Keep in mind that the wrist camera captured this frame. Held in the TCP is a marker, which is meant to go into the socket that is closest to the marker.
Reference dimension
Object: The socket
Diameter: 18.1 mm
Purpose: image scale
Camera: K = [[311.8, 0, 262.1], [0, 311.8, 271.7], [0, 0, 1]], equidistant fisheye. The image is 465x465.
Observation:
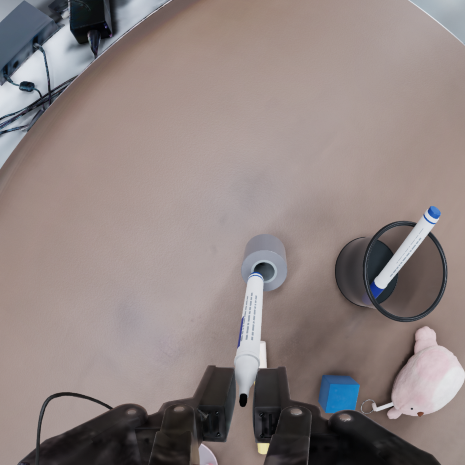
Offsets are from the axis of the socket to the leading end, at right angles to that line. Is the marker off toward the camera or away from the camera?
away from the camera
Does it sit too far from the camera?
Yes.
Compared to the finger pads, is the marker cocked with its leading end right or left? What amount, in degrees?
right, 1°
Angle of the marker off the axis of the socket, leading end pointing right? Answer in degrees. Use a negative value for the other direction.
0
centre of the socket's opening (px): [264, 271]
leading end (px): [256, 277]
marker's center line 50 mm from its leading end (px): [252, 308]
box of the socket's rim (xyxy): [253, 262, 274, 280]
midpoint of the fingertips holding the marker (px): [246, 383]
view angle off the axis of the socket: 27°
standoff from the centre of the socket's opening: 0.2 mm
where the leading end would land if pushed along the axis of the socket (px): [256, 277]
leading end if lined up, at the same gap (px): [264, 271]
